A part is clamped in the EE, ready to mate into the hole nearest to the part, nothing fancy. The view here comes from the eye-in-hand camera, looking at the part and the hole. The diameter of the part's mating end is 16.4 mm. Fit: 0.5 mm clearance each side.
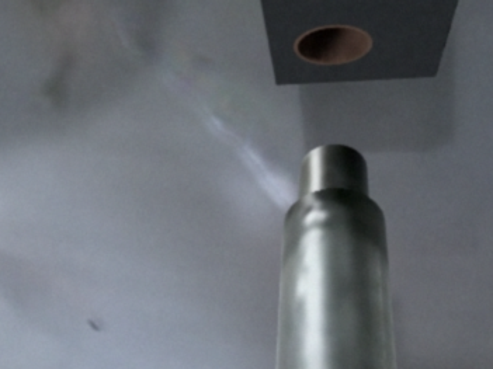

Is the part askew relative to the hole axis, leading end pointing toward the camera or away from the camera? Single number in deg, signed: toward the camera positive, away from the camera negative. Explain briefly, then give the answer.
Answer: If it were straight, the part would be seen about 71° from end-on
It's seen about 40° from end-on
Its tail end leans 71 - 40 = 31° toward the camera, so its leading end points away from the camera
Answer: -31
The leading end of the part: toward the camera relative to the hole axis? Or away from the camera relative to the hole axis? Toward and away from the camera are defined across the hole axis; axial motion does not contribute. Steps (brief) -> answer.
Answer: Leading end at (332, 171), hole at (332, 46)
Gap along the axis ≈ 32.8 mm
Pushed straight in, it lands at (332, 42)
Its miss has a component of 3.1 px toward the camera
Scale that way ≈ 2.05 px/mm
Offset = 3.1 / 2.05 = 1.5 mm
Answer: toward
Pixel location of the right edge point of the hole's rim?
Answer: (368, 43)
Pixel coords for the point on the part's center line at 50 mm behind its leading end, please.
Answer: (335, 336)
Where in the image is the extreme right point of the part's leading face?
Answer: (367, 170)
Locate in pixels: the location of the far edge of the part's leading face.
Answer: (333, 197)
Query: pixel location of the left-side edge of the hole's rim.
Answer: (297, 48)
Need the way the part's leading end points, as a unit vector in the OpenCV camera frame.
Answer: [0.07, -0.80, 0.60]
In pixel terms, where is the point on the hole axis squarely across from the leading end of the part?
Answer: (333, 173)
